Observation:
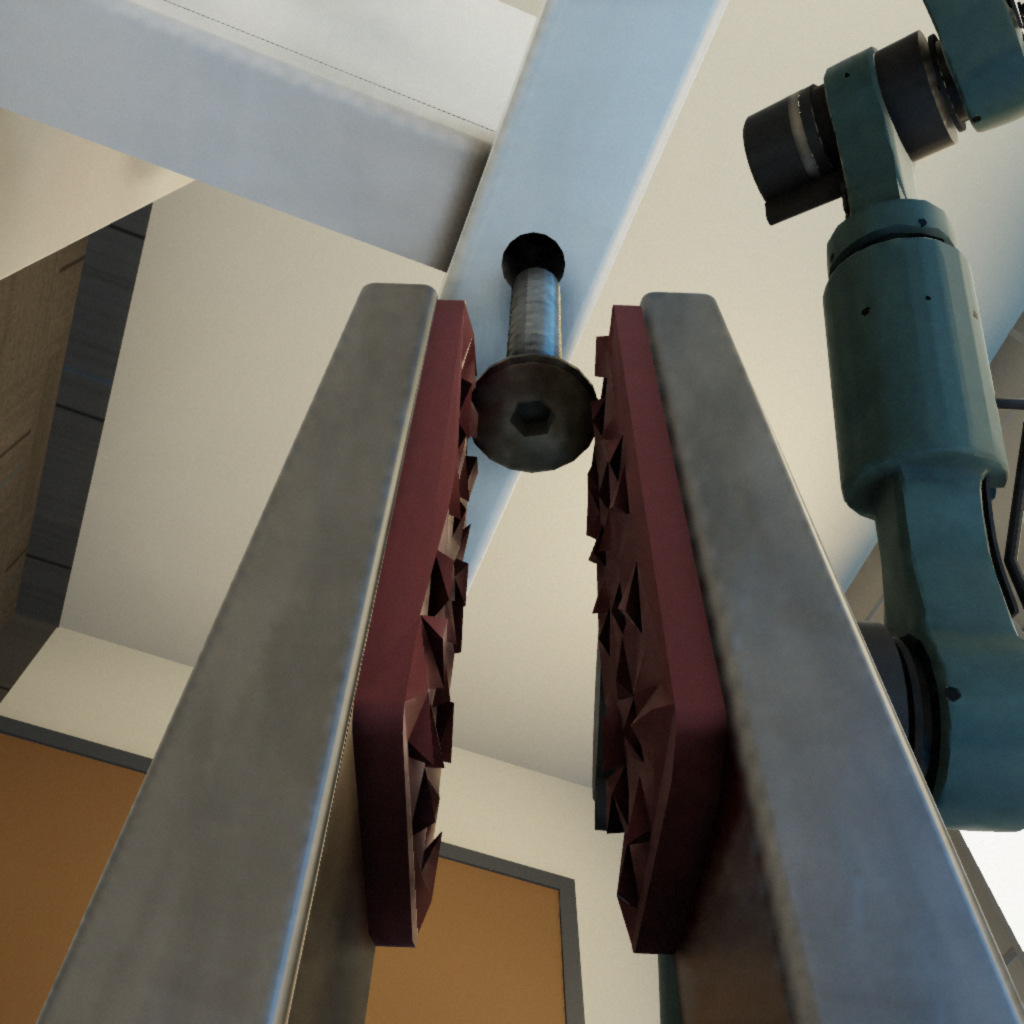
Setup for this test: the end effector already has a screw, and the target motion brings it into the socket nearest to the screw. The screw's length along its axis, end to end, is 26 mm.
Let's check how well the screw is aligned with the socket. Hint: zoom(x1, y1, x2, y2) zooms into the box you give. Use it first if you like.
zoom(340, 220, 600, 480)
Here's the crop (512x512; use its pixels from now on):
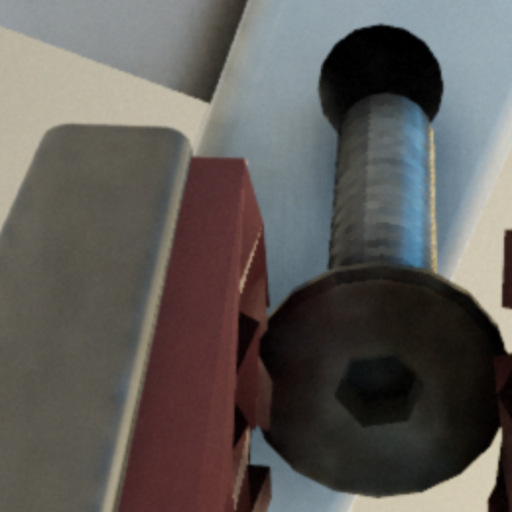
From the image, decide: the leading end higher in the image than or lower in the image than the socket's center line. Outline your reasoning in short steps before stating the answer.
Leading end at [385, 134], socket at [380, 88]
Gap along the axis ≈ 3.2 mm
Pushed straight in, it lands at [385, 117]
Its miss has a component of 29.3 px toward the bottom of the picture
Scale that way ≈ 19.38 px/mm
Offset = 29.3 / 19.38 = 1.5 mm
=> lower
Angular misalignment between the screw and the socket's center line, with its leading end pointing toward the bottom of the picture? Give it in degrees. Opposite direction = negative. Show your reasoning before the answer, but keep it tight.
Leading end at [385, 134]
20 mm back along its center line: [380, 321]
If it were straight, that would be at [389, 271]
The difference has a component of 50.7 px toward the bottom of the picture
At about 22.97 px/mm, that's 50.7 / 22.97 = 2.2 mm
Its rear end leans asin(2.2 / 20) = 6° that way, so its leading end points toward the top of the picture
=> -6
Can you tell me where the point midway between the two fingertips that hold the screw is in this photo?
[382, 353]
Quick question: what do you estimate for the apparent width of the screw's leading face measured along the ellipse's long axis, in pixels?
96 px
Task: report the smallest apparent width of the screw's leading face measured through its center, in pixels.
89 px
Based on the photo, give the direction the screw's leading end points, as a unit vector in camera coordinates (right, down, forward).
[0.03, -0.58, 0.82]
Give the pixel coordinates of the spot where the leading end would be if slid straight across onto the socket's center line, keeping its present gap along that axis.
[380, 104]
